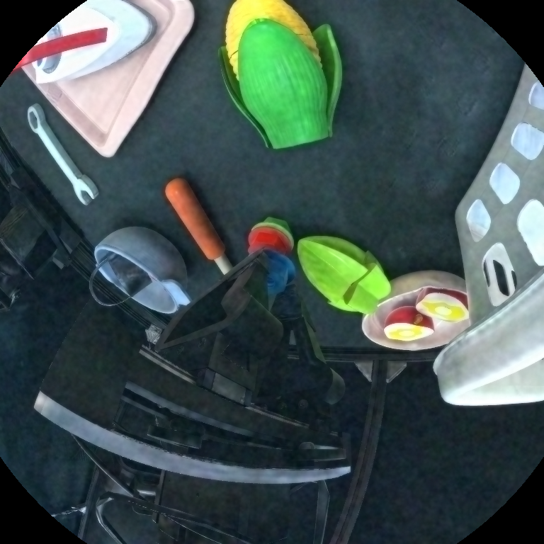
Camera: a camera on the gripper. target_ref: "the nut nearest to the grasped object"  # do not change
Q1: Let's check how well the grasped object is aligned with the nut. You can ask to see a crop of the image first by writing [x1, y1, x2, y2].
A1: [220, 210, 330, 320]
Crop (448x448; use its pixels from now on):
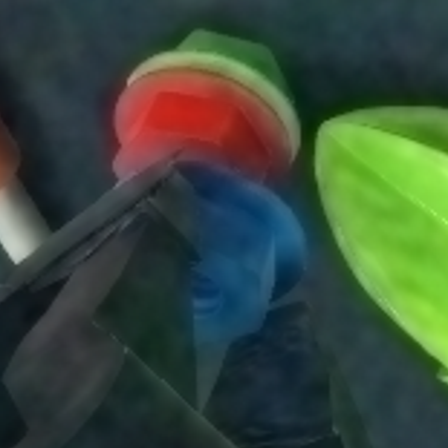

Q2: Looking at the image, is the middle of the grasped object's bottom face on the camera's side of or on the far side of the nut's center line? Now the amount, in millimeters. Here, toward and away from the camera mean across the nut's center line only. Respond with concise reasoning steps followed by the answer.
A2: Leading end at (206, 234), nut at (183, 184)
Gap along the axis ≈ 13.0 mm
Pushed straight on, it lands at (226, 178)
Its miss has a component of 21.2 px towards the camera
Scale that way ≈ 3.6 px/mm
Offset = 21.2 / 3.6 = 5.9 mm
=> 5.9 mm to the camera's side

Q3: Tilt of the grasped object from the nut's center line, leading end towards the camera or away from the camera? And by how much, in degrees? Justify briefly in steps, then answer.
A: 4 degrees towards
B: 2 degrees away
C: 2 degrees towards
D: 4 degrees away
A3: If it were straight, the grasped object would be seen about 53° from end-on
It's seen about 49° from end-on
Its rear end leans 53 - 49 = 4° towards the camera, so its leading end points away from the camera
=> D

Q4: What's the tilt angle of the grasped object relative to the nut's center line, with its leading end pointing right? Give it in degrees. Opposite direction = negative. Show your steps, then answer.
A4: Leading end at (206, 234)
10 mm back along its center line: (190, 278)
If it were straight, that would be at (188, 281)
The difference has a component of 0.9 px right
At about 6.27 px/mm, that's 0.9 / 6.27 = 0.1 mm
Its rear end leans asin(0.1 / 10) = 1° that way, so its leading end points left
=> -1

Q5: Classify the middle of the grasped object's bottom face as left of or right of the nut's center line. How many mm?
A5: 6.8 mm right
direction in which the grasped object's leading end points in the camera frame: [0.25, -0.73, 0.64]
